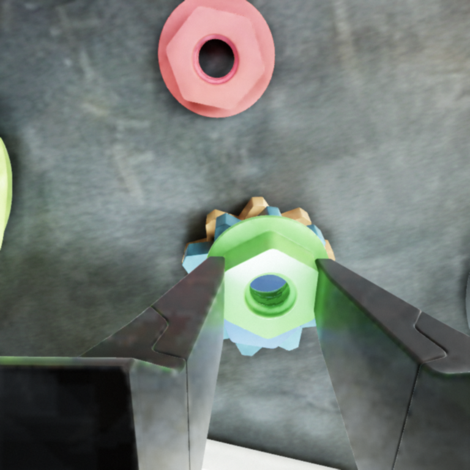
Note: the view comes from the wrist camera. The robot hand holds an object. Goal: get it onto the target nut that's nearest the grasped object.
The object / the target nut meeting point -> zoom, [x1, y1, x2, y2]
[130, 130, 410, 410]
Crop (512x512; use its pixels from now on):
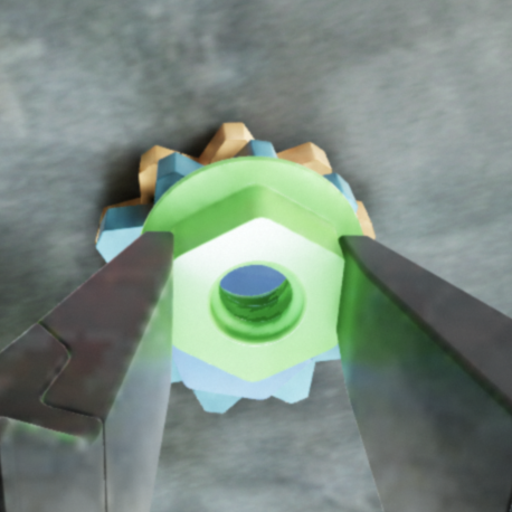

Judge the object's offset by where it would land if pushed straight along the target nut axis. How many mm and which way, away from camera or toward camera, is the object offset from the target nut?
16.1 mm toward the camera.

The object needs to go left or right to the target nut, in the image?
Left
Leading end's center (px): [250, 258]
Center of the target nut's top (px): [241, 337]
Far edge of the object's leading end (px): [261, 349]
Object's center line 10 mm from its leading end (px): [255, 295]
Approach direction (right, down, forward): [-0.01, -0.43, 0.90]
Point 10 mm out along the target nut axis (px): [246, 377]
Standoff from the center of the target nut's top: 2.7 mm
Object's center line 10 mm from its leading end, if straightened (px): [255, 295]
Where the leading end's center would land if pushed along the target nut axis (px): [248, 249]
